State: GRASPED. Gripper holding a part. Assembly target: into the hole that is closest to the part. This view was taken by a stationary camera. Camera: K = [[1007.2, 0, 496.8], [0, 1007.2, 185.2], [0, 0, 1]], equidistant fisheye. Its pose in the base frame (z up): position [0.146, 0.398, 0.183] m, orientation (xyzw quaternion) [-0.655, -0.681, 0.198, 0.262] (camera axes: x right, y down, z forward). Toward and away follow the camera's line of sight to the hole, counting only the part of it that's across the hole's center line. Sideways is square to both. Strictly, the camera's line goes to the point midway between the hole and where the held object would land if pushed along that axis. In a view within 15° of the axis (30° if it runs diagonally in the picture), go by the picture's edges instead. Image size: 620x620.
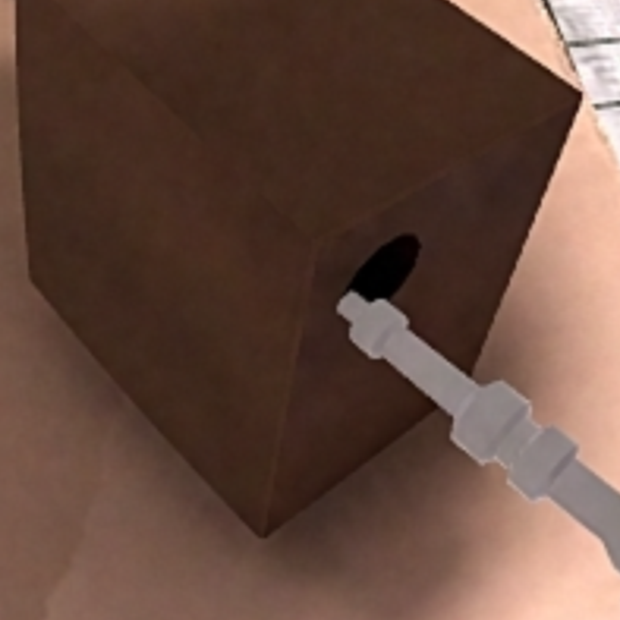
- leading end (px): (346, 301)
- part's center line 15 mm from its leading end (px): (482, 414)
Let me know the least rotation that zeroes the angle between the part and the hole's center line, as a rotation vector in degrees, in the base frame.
[-1, 0, -1]
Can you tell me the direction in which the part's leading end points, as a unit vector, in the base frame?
[-0.65, -0.76, -0.01]
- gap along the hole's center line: 2 mm
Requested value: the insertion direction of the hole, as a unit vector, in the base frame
[-0.66, -0.75, 0.00]
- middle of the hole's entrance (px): (380, 279)
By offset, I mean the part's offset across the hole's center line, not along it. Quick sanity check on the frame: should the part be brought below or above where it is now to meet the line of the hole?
Above
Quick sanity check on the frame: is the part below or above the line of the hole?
Below
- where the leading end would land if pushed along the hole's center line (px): (333, 290)
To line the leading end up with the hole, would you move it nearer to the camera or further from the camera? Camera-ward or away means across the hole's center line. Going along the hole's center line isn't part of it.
further
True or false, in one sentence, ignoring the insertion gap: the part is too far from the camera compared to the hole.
False, it is not too far from the camera.
